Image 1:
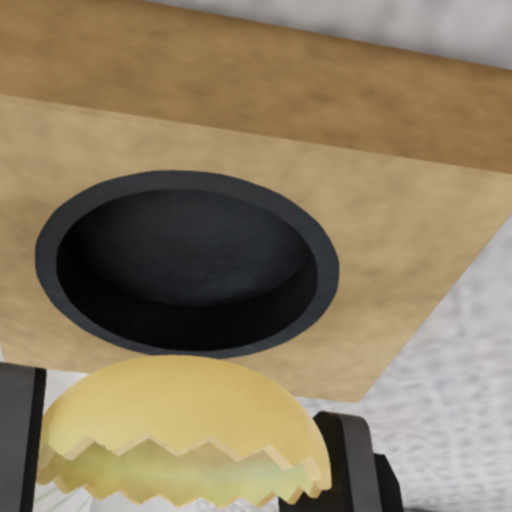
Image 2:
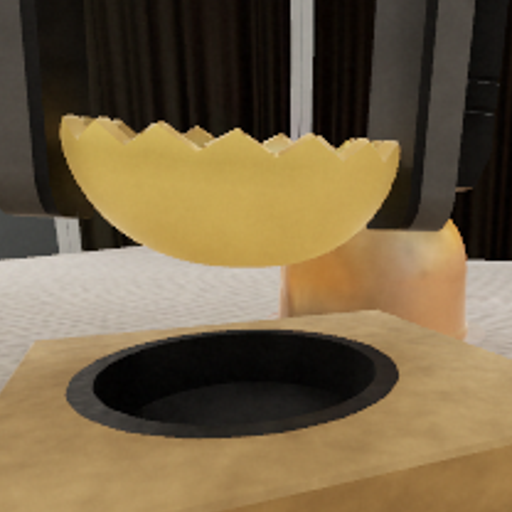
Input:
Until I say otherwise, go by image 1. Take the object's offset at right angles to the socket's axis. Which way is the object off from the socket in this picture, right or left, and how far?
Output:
Right, 0.6 mm

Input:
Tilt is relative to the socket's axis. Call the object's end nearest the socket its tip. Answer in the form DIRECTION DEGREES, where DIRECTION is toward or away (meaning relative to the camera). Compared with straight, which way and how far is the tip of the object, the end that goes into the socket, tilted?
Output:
toward 9

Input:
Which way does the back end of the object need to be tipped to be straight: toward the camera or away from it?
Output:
The back end needs to be tipped toward the camera.
